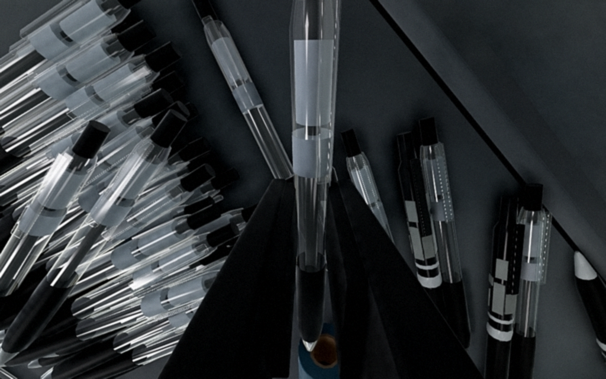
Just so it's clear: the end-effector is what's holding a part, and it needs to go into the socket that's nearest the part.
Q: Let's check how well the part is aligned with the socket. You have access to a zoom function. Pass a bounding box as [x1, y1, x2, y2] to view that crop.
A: [240, 269, 350, 379]
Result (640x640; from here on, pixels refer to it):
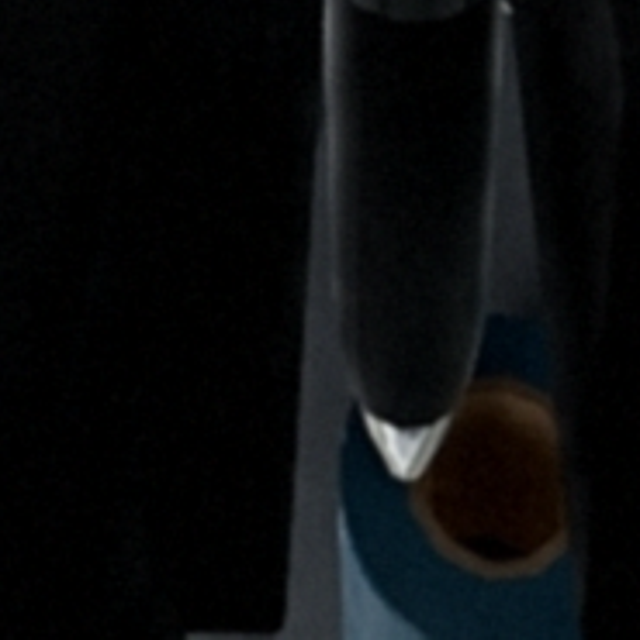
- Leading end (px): (407, 466)
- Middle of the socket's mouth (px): (497, 472)
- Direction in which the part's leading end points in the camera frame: [0.01, 0.86, 0.51]
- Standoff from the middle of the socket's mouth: 1.6 mm
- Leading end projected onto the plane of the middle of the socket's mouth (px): (406, 475)
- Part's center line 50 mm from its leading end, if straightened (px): (414, 88)
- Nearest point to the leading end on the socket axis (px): (498, 463)
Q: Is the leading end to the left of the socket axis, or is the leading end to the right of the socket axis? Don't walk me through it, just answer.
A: Left
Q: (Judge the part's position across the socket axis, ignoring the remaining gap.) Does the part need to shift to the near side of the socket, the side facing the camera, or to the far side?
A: far
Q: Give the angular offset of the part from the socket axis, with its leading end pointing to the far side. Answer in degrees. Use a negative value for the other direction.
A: -4
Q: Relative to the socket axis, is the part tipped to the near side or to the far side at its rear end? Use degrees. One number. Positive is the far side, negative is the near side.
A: +4
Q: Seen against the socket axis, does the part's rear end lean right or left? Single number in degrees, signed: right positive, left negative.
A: -1
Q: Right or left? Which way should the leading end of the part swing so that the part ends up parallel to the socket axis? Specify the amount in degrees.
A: Left, 1°
